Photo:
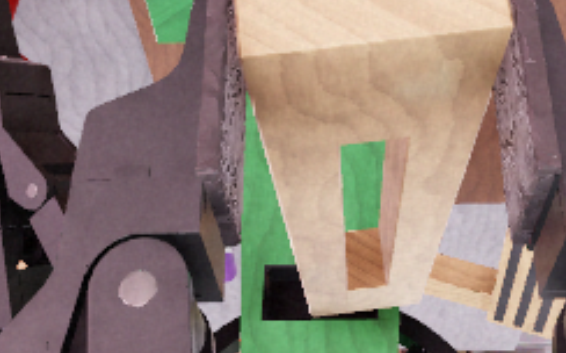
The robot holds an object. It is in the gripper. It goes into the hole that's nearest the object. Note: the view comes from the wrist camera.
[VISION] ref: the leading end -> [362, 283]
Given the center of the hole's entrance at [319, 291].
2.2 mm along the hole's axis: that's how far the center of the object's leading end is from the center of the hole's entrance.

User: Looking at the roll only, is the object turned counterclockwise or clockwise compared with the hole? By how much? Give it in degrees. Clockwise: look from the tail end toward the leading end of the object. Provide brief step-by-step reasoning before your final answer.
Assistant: Across its leading end, its midline runs from [308, 290] to [416, 276]
Matched to the hole, that would run from [308, 284] to [417, 283]
So it's rolled about 7° counterclockwise
Final answer: Counterclockwise, 7 degrees
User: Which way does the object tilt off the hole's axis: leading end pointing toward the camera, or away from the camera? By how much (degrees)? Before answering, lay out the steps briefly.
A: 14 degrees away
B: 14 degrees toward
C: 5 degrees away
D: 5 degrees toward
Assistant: Leading end at [362, 283]
50 mm back along its center line: [363, 247]
If it were straight, that would be at [359, 203]
The difference has a component of 41.7 px toward the camera
At about 3.44 px/mm, that's 41.7 / 3.44 = 12.1 mm
Its tail end leans asin(12.1 / 50) = 14° that way, so its leading end points away from the camera
Final answer: A
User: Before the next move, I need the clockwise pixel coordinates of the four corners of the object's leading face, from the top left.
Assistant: [305, 264], [412, 250], [420, 303], [311, 317]
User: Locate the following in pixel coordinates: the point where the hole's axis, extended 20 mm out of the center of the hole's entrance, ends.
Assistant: [316, 262]
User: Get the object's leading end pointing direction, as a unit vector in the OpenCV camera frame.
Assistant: [0.02, 0.49, 0.87]
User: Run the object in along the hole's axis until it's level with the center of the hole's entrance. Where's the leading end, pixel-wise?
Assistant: [362, 286]
